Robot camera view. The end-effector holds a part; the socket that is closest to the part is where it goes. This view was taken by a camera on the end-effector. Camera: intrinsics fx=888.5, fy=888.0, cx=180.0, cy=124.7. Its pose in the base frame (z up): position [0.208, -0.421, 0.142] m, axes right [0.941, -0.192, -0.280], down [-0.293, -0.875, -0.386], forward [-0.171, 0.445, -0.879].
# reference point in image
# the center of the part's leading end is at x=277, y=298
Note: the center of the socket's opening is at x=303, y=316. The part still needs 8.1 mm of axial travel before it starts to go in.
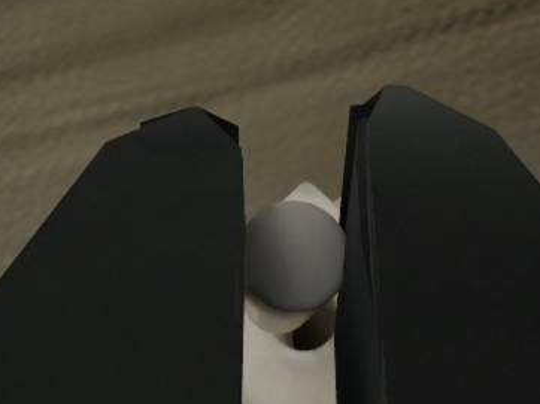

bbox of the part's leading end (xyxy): [242, 263, 312, 333]
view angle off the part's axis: 5 degrees
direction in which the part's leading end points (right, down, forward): [0.08, 0.26, 0.96]
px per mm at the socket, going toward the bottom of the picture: 7.1
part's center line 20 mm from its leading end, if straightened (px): x=245, y=260
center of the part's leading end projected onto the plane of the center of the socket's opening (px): x=287, y=310
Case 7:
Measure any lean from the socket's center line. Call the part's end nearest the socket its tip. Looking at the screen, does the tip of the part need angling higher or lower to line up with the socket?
Lower
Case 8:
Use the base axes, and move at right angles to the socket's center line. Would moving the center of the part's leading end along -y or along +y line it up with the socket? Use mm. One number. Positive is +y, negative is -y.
-1.3
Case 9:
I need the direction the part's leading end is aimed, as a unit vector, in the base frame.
[-0.17, 0.18, -0.97]
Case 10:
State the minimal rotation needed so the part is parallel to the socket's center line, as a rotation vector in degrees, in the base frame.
[-11, -10, 0]
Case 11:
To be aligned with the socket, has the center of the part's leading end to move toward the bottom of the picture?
yes
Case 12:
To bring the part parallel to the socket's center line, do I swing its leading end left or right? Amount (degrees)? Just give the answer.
12 degrees right
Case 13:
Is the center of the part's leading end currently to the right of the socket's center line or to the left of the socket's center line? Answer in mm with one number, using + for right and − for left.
-2.1
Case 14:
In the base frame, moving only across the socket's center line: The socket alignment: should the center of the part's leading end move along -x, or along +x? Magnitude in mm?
1.9 mm +x
